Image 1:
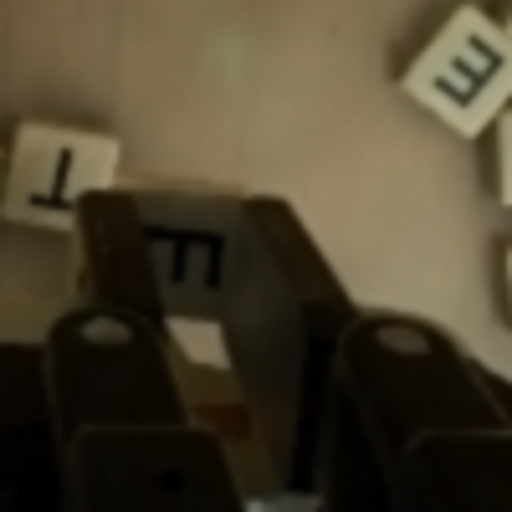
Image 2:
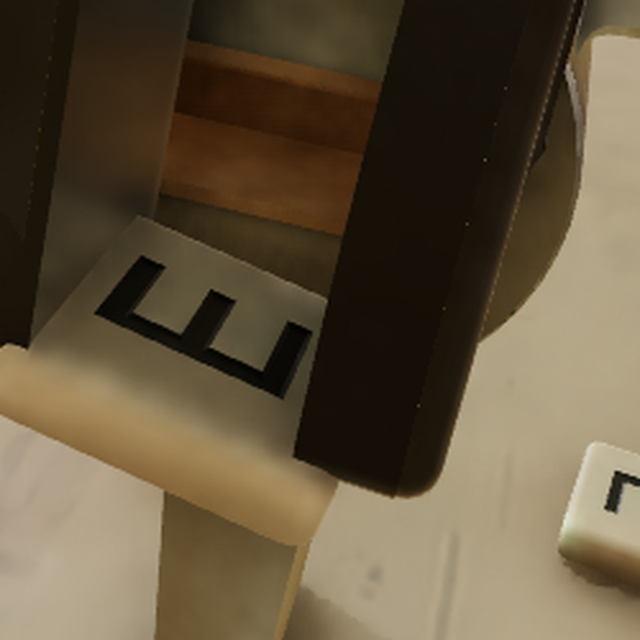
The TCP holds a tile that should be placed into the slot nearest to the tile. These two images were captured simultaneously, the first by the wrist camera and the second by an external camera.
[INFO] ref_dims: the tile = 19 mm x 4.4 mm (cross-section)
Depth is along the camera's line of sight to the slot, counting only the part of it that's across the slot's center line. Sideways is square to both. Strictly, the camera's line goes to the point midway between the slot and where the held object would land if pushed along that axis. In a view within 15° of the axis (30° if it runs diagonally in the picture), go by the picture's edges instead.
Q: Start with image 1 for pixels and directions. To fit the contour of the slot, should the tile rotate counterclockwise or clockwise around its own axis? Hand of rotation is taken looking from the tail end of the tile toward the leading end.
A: Counterclockwise
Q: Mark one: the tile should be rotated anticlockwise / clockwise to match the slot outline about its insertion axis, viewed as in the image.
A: anticlockwise
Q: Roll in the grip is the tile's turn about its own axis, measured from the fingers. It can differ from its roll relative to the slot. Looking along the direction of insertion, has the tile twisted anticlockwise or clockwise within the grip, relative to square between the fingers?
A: clockwise
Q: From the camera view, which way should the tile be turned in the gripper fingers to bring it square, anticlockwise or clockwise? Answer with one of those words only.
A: anticlockwise
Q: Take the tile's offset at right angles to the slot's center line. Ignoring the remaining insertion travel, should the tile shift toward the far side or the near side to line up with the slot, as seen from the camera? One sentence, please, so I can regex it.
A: It should shift toward the near side.
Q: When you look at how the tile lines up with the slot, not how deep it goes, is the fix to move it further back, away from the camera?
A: No
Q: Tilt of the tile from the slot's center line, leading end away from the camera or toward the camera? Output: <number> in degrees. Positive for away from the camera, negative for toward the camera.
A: 4.5
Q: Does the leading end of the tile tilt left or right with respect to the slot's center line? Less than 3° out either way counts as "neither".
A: neither
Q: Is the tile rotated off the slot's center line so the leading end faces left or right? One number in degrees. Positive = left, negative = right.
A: 1.3
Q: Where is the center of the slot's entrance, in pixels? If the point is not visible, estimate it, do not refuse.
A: (173, 421)
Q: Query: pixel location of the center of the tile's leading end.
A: (170, 313)
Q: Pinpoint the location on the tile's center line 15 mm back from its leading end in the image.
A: (180, 211)
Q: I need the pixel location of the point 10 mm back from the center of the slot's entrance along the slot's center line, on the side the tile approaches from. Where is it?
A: (179, 352)
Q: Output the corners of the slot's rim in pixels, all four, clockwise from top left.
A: (79, 403), (252, 405), (272, 440), (89, 438)
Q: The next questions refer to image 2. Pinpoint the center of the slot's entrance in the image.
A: (289, 144)
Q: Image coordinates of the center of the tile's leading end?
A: (242, 288)
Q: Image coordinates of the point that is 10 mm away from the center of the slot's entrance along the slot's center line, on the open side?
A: (254, 205)
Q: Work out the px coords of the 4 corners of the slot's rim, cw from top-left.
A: (131, 43), (472, 119), (445, 244), (118, 167)
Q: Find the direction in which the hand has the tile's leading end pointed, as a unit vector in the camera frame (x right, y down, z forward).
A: [0.18, -0.29, 0.94]
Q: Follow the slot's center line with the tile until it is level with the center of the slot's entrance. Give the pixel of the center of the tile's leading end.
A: (291, 194)
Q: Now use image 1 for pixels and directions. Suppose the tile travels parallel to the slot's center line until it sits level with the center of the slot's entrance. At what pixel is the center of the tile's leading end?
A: (163, 407)
